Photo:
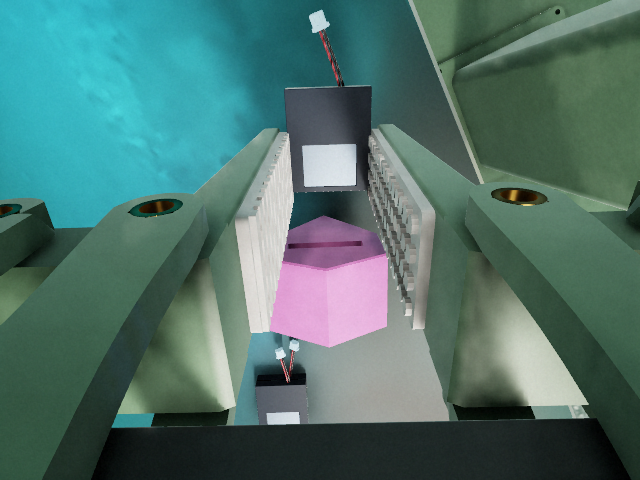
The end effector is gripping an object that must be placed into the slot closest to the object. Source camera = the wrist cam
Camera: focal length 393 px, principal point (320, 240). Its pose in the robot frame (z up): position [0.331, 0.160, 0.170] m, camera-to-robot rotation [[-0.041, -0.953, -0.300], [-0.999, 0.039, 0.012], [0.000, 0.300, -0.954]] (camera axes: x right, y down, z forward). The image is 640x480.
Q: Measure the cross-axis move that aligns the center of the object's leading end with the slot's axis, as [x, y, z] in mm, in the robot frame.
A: [0.0, 2.3, -3.4]
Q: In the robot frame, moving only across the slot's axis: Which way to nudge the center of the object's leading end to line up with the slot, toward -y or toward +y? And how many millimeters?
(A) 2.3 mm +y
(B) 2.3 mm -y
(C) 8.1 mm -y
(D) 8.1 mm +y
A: A
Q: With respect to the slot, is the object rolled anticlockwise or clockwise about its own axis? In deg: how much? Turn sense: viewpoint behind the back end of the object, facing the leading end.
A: Clockwise, 1.6°
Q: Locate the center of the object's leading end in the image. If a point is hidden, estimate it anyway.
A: (330, 189)
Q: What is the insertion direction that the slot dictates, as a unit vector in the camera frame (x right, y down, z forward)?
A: [0.04, 0.95, 0.30]
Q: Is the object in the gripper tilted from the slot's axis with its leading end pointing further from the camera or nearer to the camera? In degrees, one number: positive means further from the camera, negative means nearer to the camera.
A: 8.6
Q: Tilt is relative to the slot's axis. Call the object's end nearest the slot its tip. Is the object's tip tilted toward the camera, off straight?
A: No.
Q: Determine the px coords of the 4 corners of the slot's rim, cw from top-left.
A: (288, 243), (361, 240), (363, 245), (286, 248)
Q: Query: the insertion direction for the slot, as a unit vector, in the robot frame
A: [-1.00, 0.00, 0.00]
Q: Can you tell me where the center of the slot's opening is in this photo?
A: (325, 244)
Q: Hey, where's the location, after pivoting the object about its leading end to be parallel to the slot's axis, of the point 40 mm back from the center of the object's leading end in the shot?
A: (325, 51)
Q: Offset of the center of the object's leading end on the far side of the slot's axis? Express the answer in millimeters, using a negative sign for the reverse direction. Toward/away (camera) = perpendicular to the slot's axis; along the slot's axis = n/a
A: -3.3
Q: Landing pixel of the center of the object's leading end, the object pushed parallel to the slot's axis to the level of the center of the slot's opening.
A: (332, 247)
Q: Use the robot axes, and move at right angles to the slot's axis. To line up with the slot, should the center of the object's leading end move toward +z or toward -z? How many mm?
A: -z, 3.4 mm
